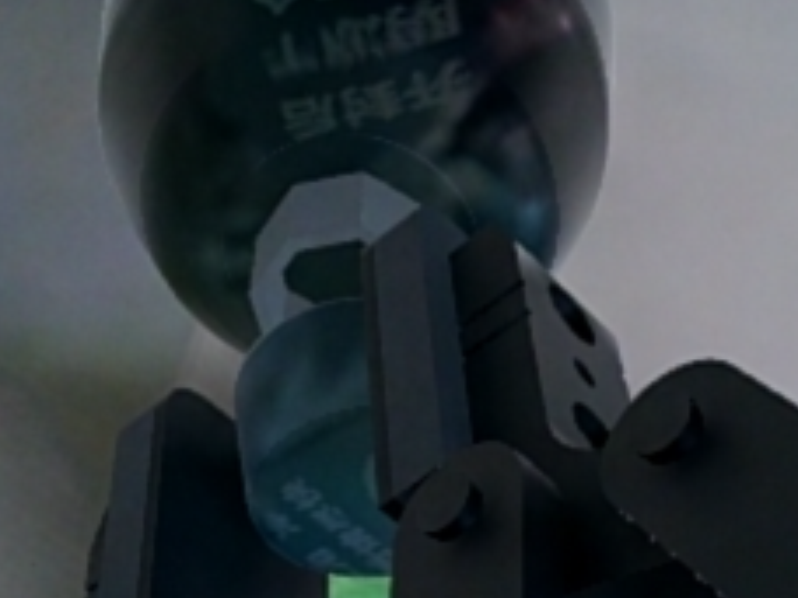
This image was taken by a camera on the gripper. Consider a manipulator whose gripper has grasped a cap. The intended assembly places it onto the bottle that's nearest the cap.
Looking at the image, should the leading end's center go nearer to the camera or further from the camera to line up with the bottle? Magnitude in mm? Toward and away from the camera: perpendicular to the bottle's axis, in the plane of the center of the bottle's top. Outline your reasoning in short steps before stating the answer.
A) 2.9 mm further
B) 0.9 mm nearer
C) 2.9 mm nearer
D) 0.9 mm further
Leading end at [362, 386], bottle at [344, 308]
Gap along the axis ≈ 18.5 mm
Pushed straight on, it lands at [366, 286]
Its miss has a component of 23.7 px nearer to the camera
Scale that way ≈ 8.19 px/mm
Offset = 23.7 / 8.19 = 2.9 mm
Answer: A

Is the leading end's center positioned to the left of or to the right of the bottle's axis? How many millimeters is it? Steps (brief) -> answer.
Leading end at [362, 386], bottle at [344, 308]
Gap along the axis ≈ 18.5 mm
Pushed straight on, it lands at [366, 286]
Its miss has a component of 20.6 px to the right
Scale that way ≈ 9.65 px/mm
Offset = 20.6 / 9.65 = 2.1 mm
Answer: 2.1 mm right

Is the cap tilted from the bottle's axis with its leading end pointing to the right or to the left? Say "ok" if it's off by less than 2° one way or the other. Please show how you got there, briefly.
Leading end at [362, 386]
10 mm back along its center line: [374, 459]
If it were straight, that would be at [359, 447]
The difference has a component of 15.3 px to the right
At about 10.95 px/mm, that's 15.3 / 10.95 = 1.4 mm
Its rear end leans asin(1.4 / 10) = 8° that way, so its leading end points to the left
Answer: Left

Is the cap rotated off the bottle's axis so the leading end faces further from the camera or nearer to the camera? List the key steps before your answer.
Leading end at [362, 386]
10 mm back along its center line: [374, 459]
If it were straight, that would be at [359, 447]
The difference has a component of 12.6 px further from the camera
At about 8.83 px/mm, that's 12.6 / 8.83 = 1.4 mm
Its rear end leans asin(1.4 / 10) = 8° that way, so its leading end points nearer to the camera
Answer: Nearer

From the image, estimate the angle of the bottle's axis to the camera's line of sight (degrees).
32

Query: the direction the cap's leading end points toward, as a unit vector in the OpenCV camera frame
[-0.17, -0.65, 0.74]

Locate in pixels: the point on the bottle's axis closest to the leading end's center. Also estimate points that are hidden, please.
[338, 409]
